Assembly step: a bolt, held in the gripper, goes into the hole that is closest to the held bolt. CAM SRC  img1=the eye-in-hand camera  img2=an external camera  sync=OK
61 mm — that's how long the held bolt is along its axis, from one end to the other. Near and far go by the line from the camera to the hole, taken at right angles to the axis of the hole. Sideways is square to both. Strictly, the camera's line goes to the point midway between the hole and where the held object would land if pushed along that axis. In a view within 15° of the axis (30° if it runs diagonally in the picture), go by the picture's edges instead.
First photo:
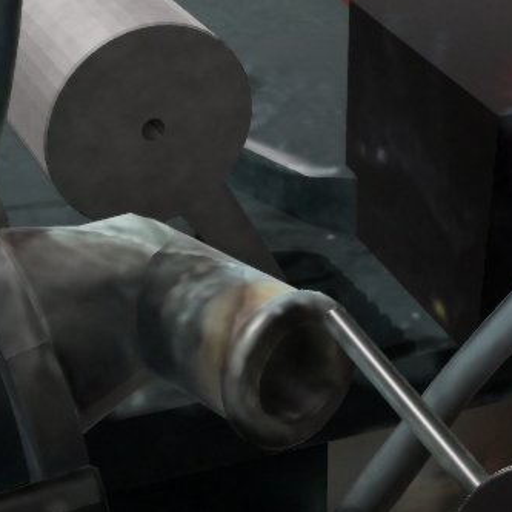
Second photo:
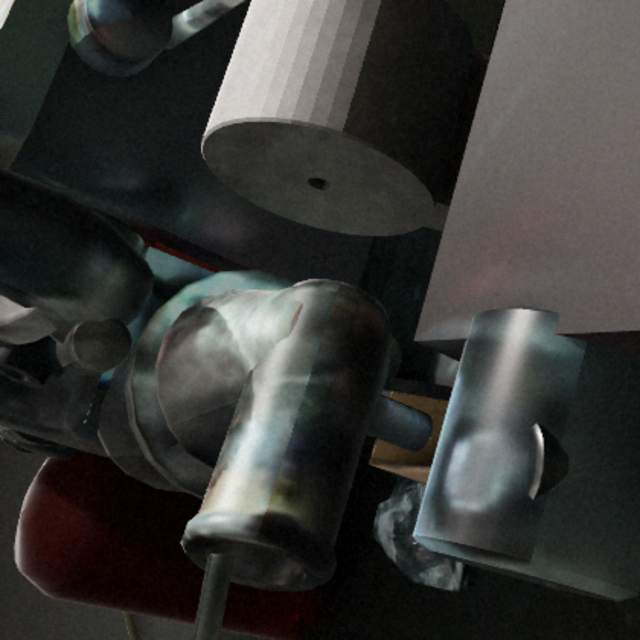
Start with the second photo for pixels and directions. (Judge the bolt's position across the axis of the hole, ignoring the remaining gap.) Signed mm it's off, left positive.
-1.8 mm

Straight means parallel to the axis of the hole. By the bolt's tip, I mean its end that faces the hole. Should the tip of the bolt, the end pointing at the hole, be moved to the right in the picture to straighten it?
Yes

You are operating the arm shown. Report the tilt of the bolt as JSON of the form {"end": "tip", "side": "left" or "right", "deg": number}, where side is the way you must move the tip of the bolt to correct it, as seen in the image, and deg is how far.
{"end": "tip", "side": "right", "deg": 5}

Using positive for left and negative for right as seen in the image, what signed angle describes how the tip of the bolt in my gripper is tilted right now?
5°
